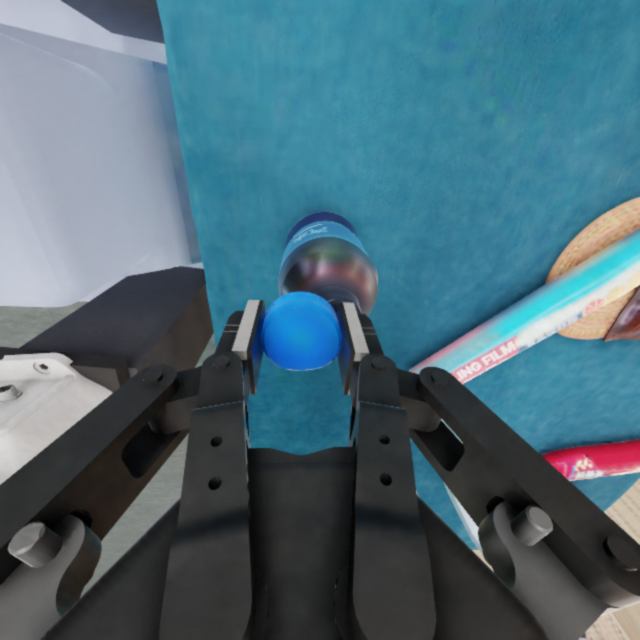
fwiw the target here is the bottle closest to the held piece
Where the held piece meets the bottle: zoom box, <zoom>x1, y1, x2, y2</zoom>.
<zoom>170, 200, 410, 440</zoom>
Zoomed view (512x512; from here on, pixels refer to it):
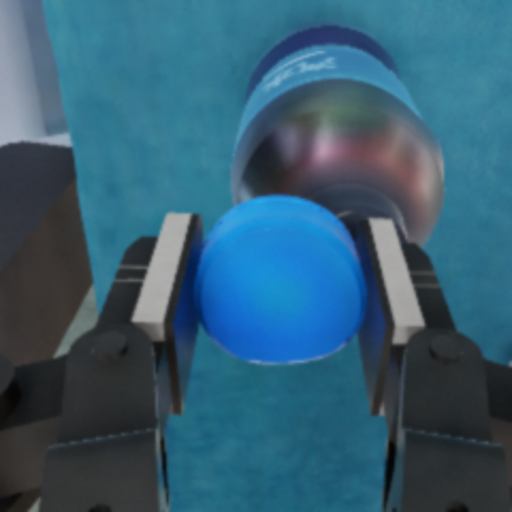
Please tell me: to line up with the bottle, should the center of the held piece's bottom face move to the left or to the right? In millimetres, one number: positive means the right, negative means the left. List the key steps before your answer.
Leading end at (280, 271), bottle at (350, 264)
Gap along the axis ≈ 6.2 mm
Pushed straight on, it lands at (280, 256)
Its miss has a component of 69.7 px to the left
Scale that way ≈ 4.41 px/mm
Offset = 69.7 / 4.41 = 15.8 mm
Final answer: +15.8
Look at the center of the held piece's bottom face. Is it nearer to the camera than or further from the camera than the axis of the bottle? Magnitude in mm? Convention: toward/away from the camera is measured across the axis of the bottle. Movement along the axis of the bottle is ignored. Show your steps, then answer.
Leading end at (280, 271), bottle at (350, 264)
Gap along the axis ≈ 6.2 mm
Pushed straight on, it lands at (280, 256)
Its miss has a component of 12.3 px nearer to the camera
Scale that way ≈ 3.79 px/mm
Offset = 12.3 / 3.79 = 3.2 mm
Final answer: 3.2 mm nearer
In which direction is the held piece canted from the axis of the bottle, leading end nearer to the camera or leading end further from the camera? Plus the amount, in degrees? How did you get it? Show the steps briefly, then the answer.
If it were straight, the held piece would be seen about 32° from end-on
It's seen about 24° from end-on
Its rear end leans 32 - 24 = 8° nearer to the camera, so its leading end points further from the camera
Final answer: 8 degrees further
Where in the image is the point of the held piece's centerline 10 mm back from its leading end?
(279, 291)
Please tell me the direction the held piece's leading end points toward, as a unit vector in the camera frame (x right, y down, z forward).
[-0.06, -0.38, 0.92]
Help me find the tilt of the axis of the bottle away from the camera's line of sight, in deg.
31
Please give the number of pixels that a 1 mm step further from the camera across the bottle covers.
3.7
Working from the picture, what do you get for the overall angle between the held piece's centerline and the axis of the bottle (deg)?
8
